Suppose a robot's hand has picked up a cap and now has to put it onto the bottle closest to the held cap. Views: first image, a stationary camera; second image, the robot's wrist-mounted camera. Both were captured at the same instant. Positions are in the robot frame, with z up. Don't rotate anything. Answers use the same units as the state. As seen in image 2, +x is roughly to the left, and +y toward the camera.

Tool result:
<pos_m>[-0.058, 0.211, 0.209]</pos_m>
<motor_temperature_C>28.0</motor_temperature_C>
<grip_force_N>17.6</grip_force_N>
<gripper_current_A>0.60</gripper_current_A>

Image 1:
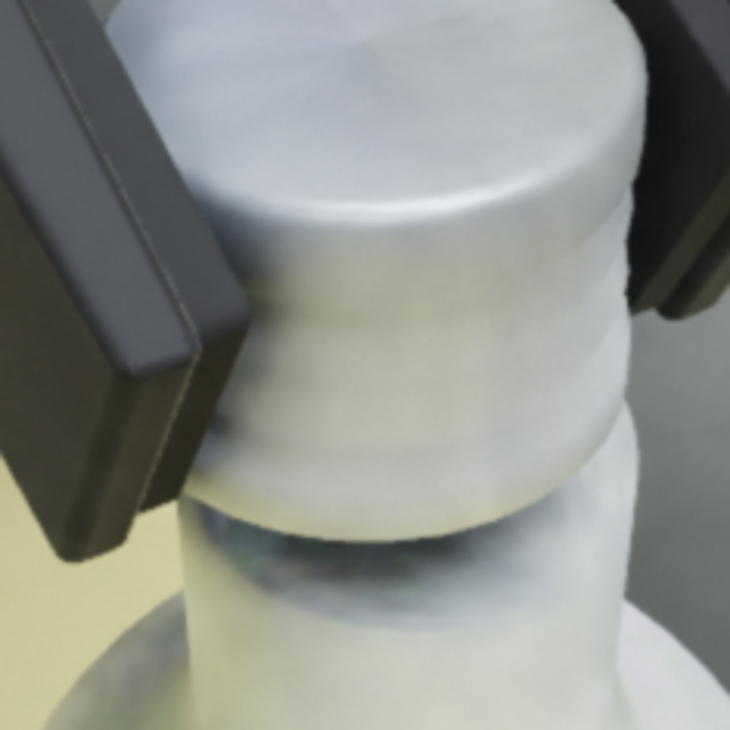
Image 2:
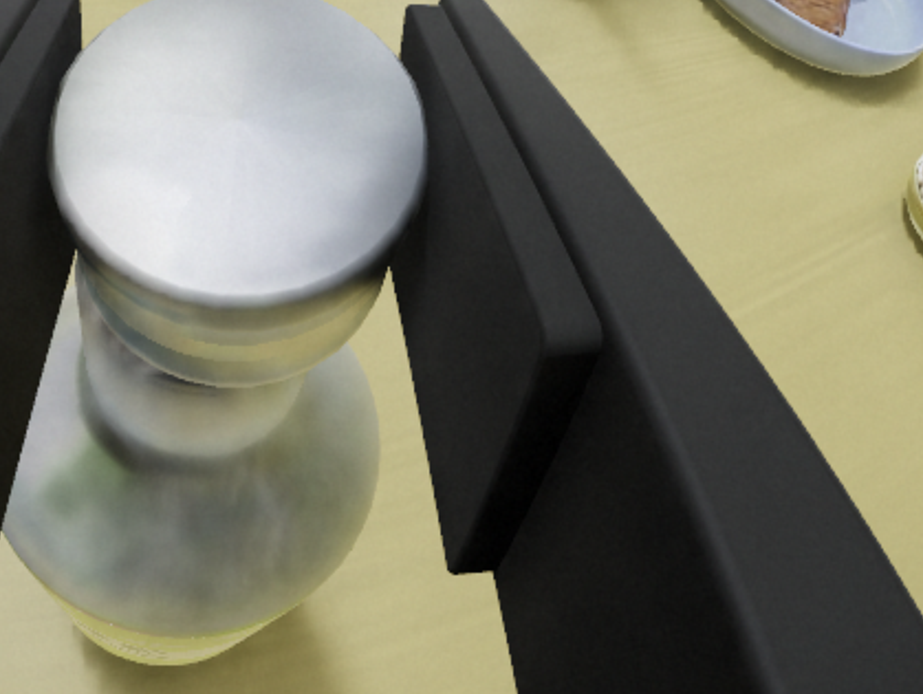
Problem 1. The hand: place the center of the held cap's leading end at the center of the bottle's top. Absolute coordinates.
[-0.056, 0.210, 0.202]
